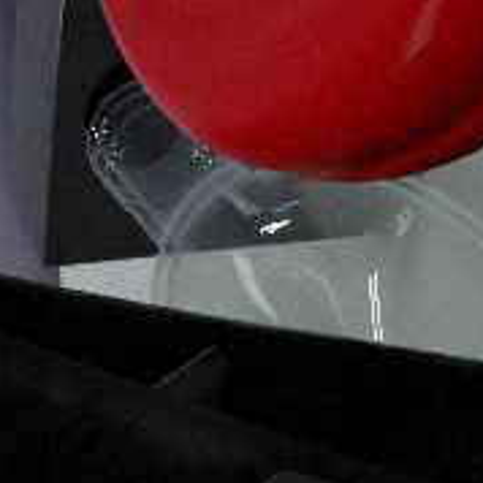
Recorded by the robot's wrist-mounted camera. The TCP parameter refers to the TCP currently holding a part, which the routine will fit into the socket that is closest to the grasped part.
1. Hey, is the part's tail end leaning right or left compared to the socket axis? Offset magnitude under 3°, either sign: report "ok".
Right

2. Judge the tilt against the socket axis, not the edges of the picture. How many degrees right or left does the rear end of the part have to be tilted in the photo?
5° left.
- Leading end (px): (139, 131)
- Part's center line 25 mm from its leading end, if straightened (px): (171, 178)
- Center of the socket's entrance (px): (143, 111)
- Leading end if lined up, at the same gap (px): (150, 121)

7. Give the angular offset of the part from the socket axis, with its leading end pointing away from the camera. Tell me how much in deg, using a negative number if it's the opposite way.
-4

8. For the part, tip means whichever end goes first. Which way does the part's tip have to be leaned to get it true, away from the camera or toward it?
Away

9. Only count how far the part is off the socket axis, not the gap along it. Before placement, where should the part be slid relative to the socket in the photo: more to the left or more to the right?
It should be slid more to the right.

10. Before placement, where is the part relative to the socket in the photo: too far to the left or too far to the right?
It's too far to the left.
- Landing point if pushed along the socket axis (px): (132, 121)
